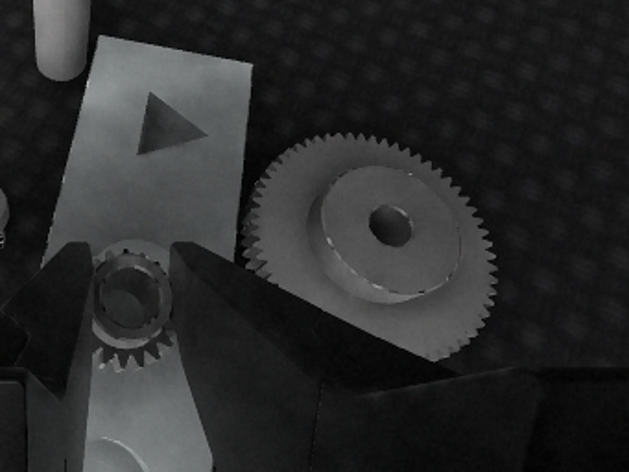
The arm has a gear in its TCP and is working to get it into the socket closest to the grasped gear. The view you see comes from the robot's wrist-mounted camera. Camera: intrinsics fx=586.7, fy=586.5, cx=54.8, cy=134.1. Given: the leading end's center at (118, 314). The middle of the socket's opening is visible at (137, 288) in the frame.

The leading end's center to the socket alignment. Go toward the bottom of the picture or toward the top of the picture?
Up
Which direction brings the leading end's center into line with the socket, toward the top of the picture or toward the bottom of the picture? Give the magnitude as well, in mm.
Up, 8.5 mm
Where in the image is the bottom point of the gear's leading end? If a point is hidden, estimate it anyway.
(121, 372)
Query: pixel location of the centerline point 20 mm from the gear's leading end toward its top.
(130, 296)
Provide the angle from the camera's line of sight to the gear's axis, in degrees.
11 degrees
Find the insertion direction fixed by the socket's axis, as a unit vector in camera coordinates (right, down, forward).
[0.00, 0.46, 0.89]
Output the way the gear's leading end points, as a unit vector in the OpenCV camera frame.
[-0.01, 0.44, 0.90]
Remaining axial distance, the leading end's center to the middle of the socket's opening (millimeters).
Hard to tell from nearly end-on: about 2 to 17 mm. A look from the side would help.
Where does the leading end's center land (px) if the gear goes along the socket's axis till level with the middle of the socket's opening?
(113, 325)
